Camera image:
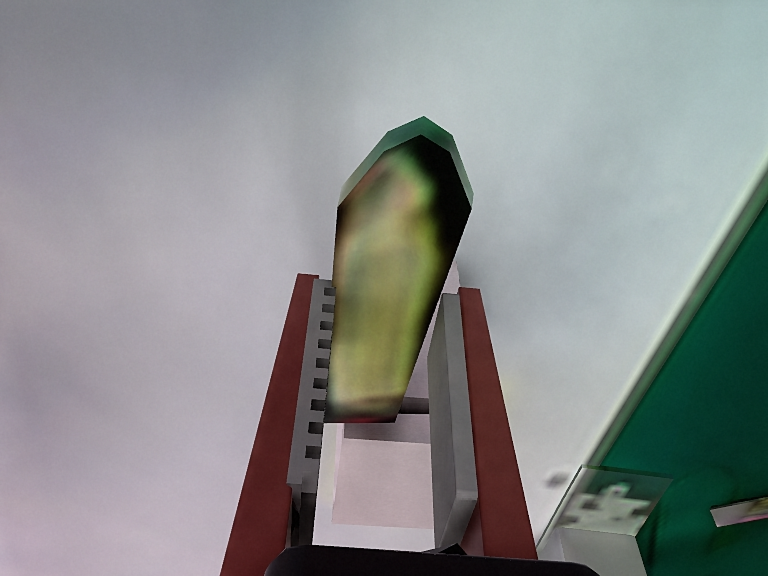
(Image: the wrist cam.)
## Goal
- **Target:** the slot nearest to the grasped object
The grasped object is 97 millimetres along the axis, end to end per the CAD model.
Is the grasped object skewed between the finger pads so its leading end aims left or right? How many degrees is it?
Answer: 0.0°
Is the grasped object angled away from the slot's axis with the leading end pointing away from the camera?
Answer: Yes
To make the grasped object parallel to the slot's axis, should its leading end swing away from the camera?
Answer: No
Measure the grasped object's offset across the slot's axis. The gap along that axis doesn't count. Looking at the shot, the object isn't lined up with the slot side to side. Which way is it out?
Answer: Left
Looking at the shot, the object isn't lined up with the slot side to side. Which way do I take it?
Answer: Right
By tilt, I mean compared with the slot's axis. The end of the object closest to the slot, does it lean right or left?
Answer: It leans left.
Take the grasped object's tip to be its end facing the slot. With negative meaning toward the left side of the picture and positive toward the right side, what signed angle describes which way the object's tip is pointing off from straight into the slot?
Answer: -1.9°
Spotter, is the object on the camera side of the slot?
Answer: Yes
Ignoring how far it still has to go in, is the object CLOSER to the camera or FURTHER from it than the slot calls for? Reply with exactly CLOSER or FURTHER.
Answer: CLOSER
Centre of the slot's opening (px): x=413, y=406
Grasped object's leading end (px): x=359, y=416
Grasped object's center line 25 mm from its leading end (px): x=368, y=371
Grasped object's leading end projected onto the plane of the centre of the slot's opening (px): x=359, y=420
